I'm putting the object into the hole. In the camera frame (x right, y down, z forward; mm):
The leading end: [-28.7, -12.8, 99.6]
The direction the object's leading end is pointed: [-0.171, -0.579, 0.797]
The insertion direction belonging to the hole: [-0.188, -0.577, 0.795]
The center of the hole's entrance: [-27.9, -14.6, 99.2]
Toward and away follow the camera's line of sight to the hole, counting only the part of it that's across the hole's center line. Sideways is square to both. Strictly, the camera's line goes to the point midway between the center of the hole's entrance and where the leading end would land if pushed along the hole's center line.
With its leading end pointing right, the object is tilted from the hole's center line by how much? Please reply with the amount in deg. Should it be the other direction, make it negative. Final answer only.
0.9

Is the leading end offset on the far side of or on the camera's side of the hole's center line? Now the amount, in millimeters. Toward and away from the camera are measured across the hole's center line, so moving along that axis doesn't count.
1.8 mm to the far side

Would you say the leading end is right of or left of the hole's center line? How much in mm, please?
0.5 mm left
